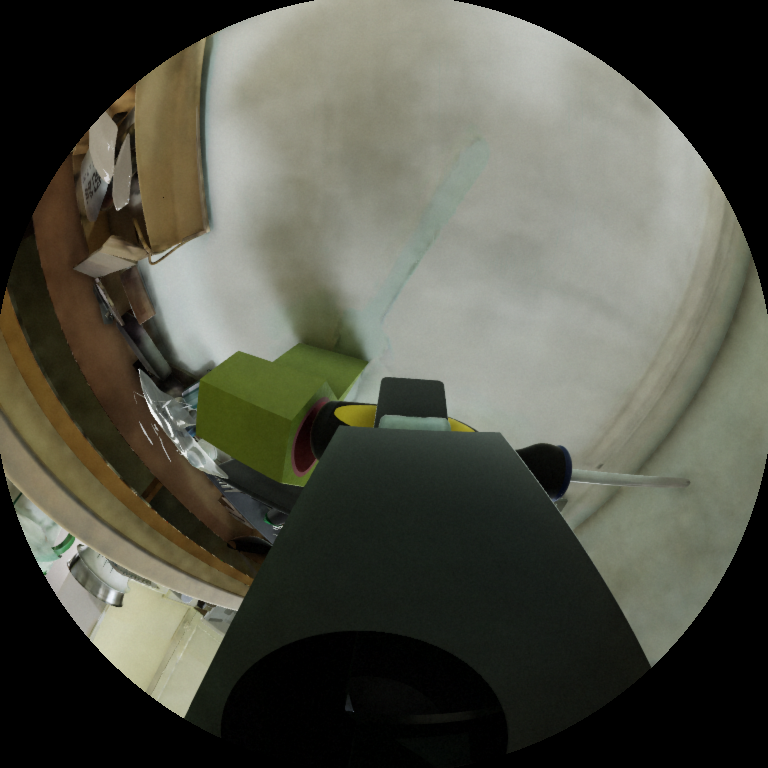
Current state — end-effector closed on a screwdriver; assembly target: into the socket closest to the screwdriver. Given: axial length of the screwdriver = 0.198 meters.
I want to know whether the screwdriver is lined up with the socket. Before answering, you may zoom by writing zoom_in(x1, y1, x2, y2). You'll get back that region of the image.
zoom_in(230, 320, 420, 510)
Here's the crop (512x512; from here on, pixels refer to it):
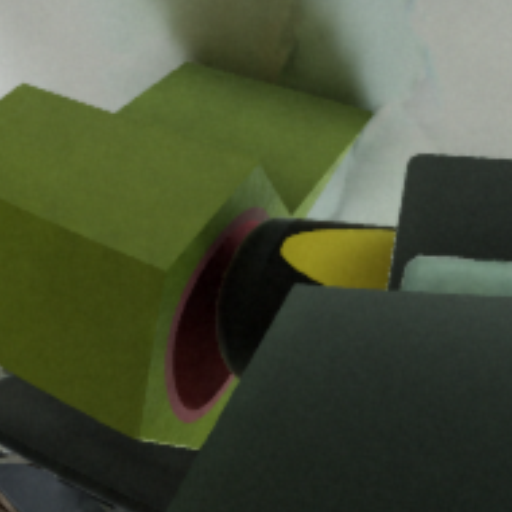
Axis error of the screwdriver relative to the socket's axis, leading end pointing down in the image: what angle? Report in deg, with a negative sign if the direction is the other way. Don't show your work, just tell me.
+6.2
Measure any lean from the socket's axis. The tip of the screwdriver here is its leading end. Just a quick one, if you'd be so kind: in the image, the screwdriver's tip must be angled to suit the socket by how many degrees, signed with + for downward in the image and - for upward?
-6.2°
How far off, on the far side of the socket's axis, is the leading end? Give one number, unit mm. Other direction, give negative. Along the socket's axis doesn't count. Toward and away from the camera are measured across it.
-3.9
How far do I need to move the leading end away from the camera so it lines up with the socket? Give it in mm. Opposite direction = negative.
+3.9
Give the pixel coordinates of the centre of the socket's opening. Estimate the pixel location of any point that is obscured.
x=225, y=316
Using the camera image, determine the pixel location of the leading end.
x=235, y=292
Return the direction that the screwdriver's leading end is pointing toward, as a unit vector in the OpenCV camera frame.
[-0.97, -0.19, 0.15]
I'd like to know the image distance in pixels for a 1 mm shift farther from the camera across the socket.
2.5
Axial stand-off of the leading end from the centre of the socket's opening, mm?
1.6 mm
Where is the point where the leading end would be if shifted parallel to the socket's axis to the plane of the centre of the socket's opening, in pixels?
x=225, y=288
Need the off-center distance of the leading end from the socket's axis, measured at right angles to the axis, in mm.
5.5 mm
